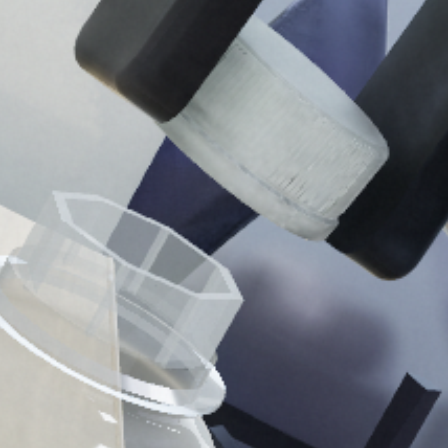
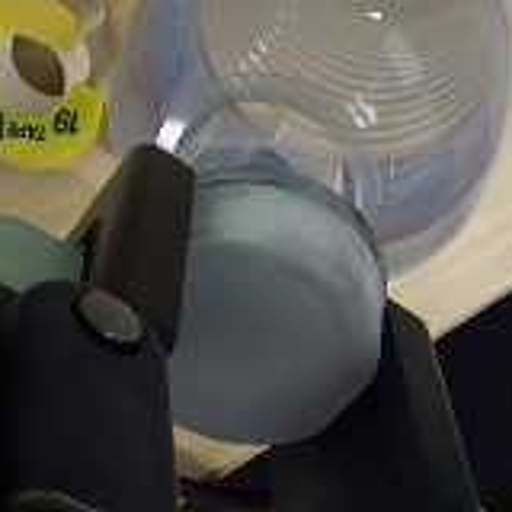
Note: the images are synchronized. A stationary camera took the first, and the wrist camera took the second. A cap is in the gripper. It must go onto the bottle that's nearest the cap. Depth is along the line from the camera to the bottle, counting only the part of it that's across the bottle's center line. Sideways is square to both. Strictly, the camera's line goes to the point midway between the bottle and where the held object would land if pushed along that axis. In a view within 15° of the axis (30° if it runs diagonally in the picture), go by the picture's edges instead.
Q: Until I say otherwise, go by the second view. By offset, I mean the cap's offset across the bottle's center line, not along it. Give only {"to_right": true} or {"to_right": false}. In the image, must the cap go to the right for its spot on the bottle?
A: {"to_right": false}
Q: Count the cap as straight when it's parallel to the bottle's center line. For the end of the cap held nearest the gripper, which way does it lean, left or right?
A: right
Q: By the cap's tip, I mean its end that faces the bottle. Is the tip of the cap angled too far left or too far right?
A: Too far left
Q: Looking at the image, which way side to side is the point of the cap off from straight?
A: Left
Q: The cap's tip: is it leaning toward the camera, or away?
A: toward
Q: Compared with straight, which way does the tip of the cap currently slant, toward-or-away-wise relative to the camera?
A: Toward the camera
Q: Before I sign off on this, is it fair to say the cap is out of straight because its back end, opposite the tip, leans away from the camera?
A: Yes
